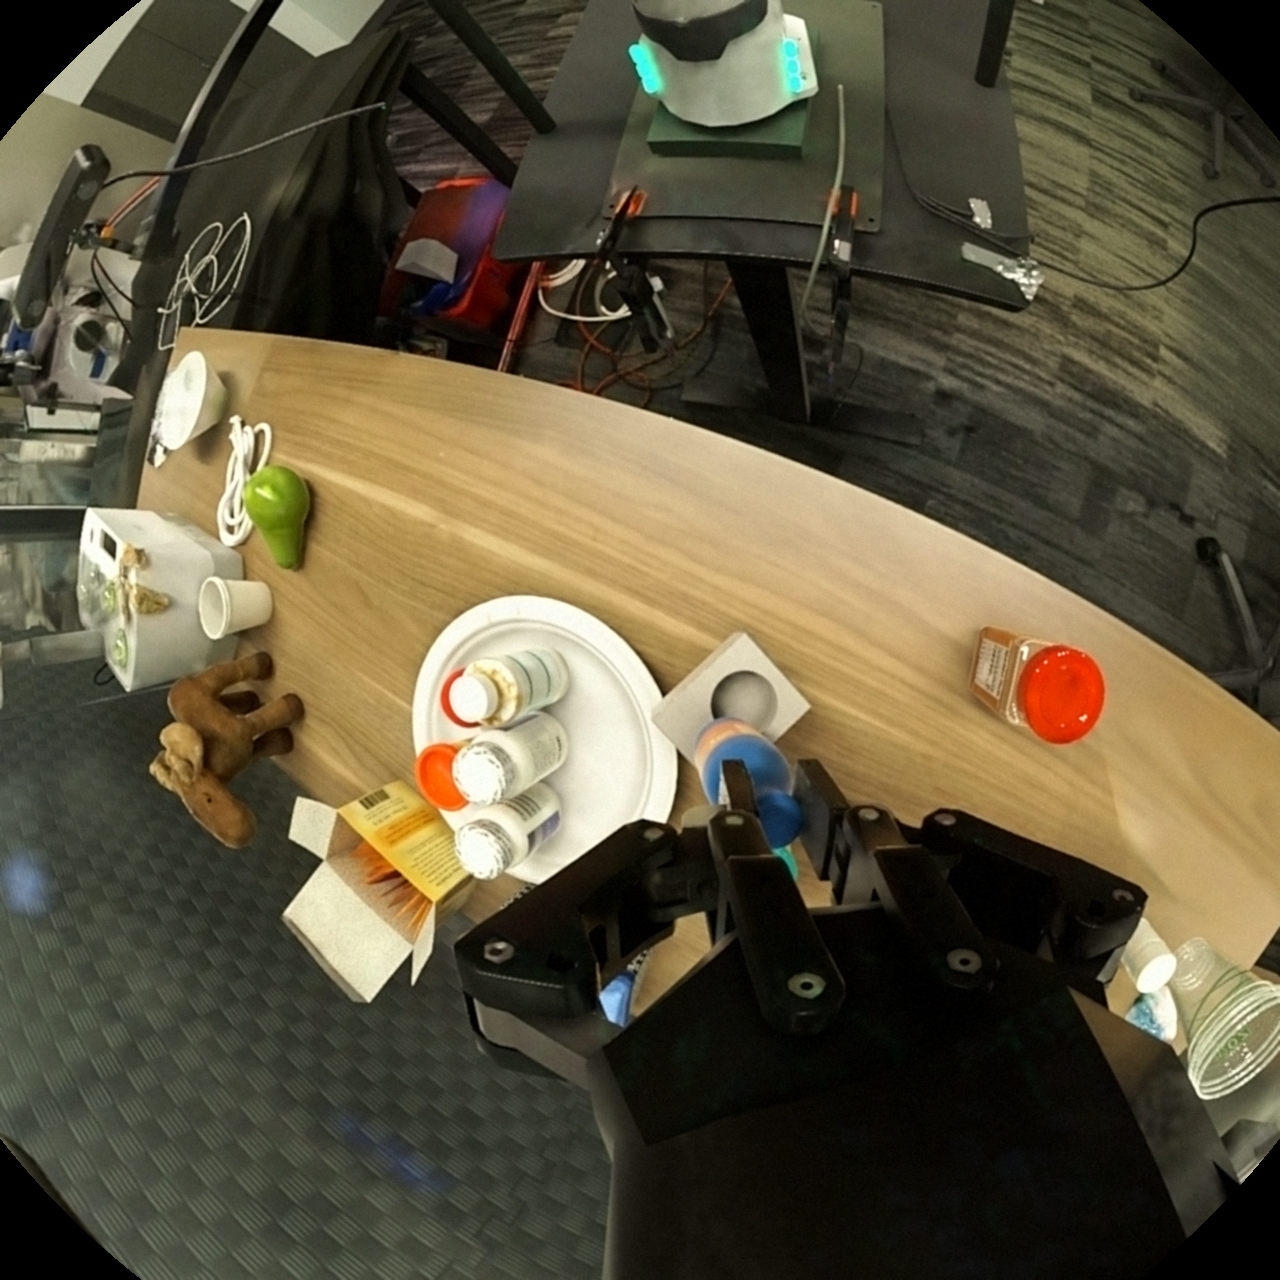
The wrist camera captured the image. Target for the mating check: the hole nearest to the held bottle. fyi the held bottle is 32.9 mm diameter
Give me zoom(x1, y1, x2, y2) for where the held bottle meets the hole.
zoom(580, 620, 810, 850)
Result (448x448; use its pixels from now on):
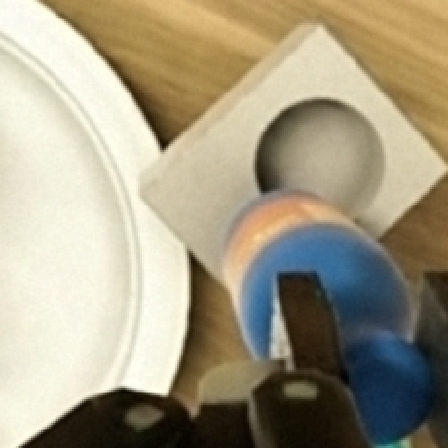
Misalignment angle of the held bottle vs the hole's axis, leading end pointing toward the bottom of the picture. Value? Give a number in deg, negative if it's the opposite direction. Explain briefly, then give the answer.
Leading end at (288, 254)
50 mm back along its center line: (320, 303)
If it were straight, that would be at (320, 307)
The difference has a component of 4.0 px toward the top of the picture
At about 4.88 px/mm, that's 4.0 / 4.88 = 0.8 mm
Its back end leans asin(0.8 / 50) = 1° that way, so its leading end points toward the bottom of the picture
Answer: 1
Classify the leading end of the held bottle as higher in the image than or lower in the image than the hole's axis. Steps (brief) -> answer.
Leading end at (288, 254), hole at (320, 164)
Gap along the axis ≈ 14.8 mm
Pushed straight in, it lands at (280, 242)
Its miss has a component of 78.0 px toward the bottom of the picture
Scale that way ≈ 3.88 px/mm
Offset = 78.0 / 3.88 = 20.1 mm
Answer: Lower
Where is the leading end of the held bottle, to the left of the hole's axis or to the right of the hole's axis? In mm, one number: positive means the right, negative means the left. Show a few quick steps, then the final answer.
Leading end at (288, 254), hole at (320, 164)
Gap along the axis ≈ 14.8 mm
Pushed straight in, it lands at (280, 242)
Its miss has a component of 38.0 px to the left
Scale that way ≈ 3.89 px/mm
Offset = 38.0 / 3.89 = 9.8 mm
Answer: -9.8
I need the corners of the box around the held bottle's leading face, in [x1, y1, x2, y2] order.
[220, 188, 354, 320]
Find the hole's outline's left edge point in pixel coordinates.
(253, 165)
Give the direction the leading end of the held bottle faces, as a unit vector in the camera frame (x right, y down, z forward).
[0.03, 0.00, 1.00]
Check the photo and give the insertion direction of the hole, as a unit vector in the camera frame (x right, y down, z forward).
[0.03, -0.01, 1.00]
